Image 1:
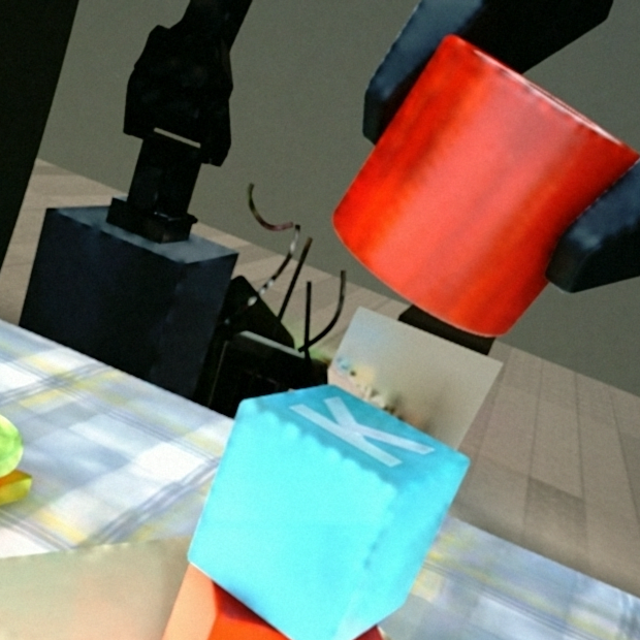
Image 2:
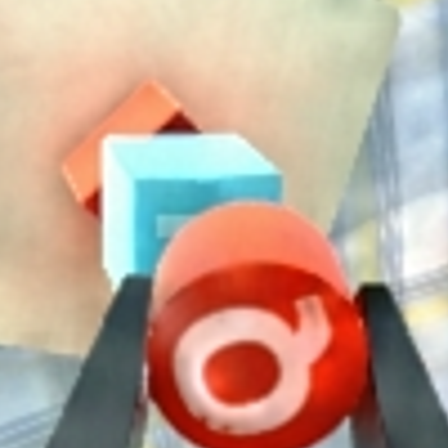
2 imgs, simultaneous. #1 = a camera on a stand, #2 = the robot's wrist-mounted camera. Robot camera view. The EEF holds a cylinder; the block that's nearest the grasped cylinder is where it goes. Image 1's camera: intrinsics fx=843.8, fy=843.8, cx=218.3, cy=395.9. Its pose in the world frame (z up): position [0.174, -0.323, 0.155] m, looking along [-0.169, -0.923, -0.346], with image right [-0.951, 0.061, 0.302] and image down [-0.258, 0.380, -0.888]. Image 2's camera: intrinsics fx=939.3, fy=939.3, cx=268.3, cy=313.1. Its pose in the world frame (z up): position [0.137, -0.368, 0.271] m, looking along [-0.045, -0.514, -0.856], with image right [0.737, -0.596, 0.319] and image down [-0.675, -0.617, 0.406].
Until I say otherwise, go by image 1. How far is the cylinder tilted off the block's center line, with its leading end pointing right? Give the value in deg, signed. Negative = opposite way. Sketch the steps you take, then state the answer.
Leading end at (419, 272)
20 mm back along its center line: (506, 152)
If it were straight, that would be at (474, 136)
The difference has a component of 35.1 px right
At about 7.48 px/mm, that's 35.1 / 7.48 = 4.7 mm
Its tail end leans asin(4.7 / 20) = 14° that way, so its leading end points left
Answer: -14
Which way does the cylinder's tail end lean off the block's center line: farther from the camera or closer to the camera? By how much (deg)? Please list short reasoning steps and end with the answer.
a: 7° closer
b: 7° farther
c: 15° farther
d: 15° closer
If it were straight, the cylinder would be seen about 82° from end-on
It's seen about 75° from end-on
Its tail end leans 82 - 75 = 7° closer to the camera, so its leading end points farther from the camera
Answer: a
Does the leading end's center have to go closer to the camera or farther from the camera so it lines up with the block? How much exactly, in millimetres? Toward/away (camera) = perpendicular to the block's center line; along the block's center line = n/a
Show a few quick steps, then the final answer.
Image 1: leading end at (419, 272), block at (360, 429)
Image 2: leading end at (249, 290), block at (207, 250)
Let g be the gap along the axis, d the offset away from image 1's camera, and s the offset to the right in image 1
s ≈ -0.8 mm
In image 1 it looks 24.4 mm out along the axis: 0.95 g + 0.33 d = 24.4
In image 2 it looks 9.3 mm out along the axis: 0.43 g + 0.87 d - 0.22 s = 9.3
Solving: g = 26.6 mm, d = -2.7 mm
Answer: farther, 2.7 mm
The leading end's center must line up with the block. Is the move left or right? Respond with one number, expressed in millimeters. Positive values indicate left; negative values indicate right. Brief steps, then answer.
Leading end at (419, 272), block at (360, 429)
Gap along the axis ≈ 26.9 mm
Pushed straight on, it lands at (353, 433)
Its miss has a component of 5.1 px left
Scale that way ≈ 6.39 px/mm
Offset = 5.1 / 6.39 = 0.8 mm
Answer: -0.8
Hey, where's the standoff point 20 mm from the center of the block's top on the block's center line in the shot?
(407, 314)
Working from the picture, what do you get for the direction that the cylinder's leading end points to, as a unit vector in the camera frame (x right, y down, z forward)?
[-0.47, 0.74, 0.48]
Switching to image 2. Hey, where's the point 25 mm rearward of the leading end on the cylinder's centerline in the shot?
(256, 357)
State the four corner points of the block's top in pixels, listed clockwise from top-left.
(131, 177), (285, 173), (274, 316), (130, 327)
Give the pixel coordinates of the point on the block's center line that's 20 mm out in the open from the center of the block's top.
(238, 291)
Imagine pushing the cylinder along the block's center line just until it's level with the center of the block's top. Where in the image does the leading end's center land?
(206, 235)
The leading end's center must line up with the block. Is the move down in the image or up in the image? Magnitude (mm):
down, 3.1 mm
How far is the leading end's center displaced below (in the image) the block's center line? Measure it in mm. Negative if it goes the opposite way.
-3.1
